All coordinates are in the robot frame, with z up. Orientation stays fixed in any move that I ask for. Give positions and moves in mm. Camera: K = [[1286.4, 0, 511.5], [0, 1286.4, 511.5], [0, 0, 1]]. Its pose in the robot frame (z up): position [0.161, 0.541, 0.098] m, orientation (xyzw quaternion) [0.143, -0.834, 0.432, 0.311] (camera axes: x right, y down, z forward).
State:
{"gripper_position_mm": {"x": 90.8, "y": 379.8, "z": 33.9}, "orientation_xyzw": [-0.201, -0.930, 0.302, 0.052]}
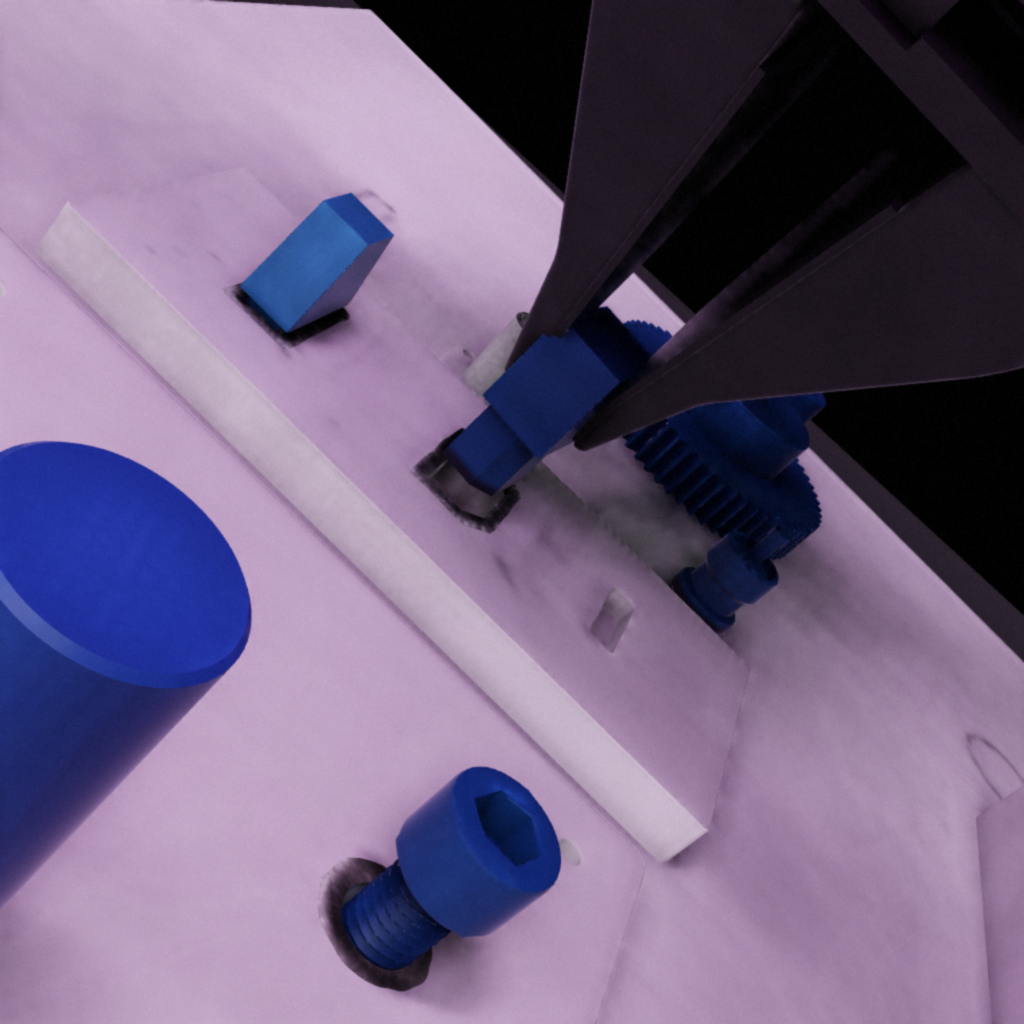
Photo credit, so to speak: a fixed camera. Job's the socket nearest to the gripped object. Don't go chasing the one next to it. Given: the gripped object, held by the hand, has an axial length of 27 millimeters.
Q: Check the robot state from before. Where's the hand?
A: {"x": 90.8, "y": 379.8, "z": 33.9}

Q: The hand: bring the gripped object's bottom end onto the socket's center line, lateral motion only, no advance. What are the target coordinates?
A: {"x": 90.7, "y": 380.4, "z": 33.9}

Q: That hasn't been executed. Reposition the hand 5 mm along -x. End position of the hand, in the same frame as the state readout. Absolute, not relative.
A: {"x": 85.8, "y": 379.8, "z": 33.9}
